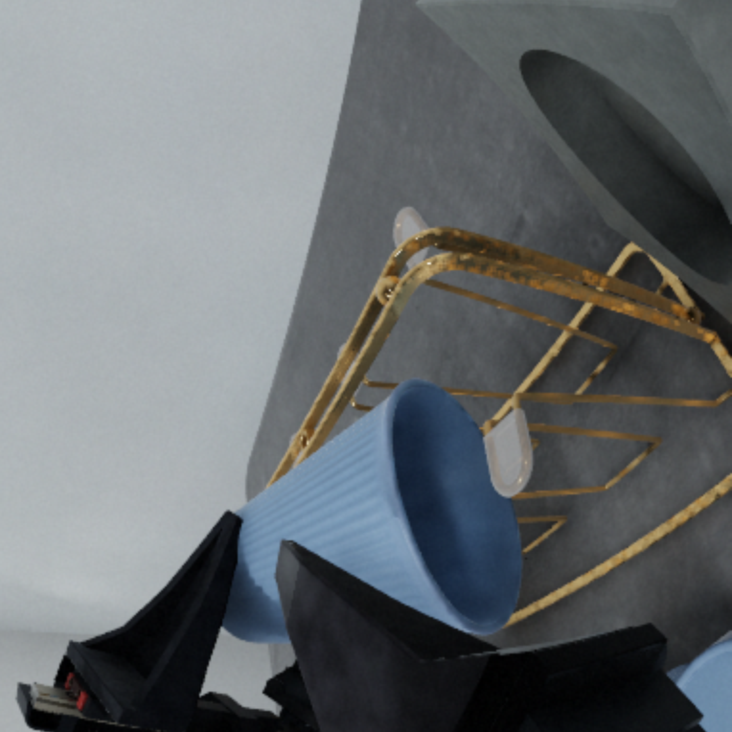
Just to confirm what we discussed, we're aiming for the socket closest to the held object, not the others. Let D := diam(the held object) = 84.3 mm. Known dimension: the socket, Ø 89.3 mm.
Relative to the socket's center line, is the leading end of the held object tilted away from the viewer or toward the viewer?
toward
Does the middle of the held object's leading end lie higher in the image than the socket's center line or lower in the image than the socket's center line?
lower
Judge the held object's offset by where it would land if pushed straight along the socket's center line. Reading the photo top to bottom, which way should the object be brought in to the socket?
Toward the top
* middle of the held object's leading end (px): [466, 499]
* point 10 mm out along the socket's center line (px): [612, 188]
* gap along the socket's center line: 110 mm
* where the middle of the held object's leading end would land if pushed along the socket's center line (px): [721, 262]
